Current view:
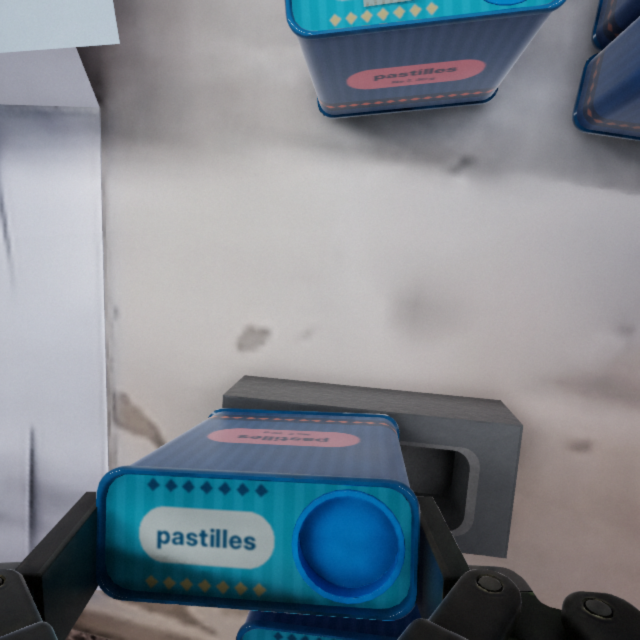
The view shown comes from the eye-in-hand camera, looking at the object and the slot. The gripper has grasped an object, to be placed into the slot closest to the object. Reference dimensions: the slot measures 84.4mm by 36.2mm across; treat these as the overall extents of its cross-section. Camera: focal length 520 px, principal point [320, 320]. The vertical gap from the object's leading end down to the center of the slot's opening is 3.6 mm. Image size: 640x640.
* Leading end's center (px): [301, 450]
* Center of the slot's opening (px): [367, 482]
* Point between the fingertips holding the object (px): [265, 506]
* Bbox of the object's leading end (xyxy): [207, 407, 398, 494]
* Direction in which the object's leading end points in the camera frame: [0.10, 0.00, 1.00]
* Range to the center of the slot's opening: 23.6 cm
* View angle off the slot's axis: 23.9°
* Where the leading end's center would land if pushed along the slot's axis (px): [302, 447]
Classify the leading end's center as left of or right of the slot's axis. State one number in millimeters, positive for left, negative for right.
30.2
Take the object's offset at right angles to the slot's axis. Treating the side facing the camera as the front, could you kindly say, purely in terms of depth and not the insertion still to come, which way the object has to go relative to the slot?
Toward the back
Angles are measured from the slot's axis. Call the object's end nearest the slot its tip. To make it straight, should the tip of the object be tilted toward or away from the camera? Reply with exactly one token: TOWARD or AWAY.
TOWARD
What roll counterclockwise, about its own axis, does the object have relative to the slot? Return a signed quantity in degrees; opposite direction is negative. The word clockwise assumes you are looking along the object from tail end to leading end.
3.7
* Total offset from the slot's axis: 31.6 mm
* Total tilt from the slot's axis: 6.9°
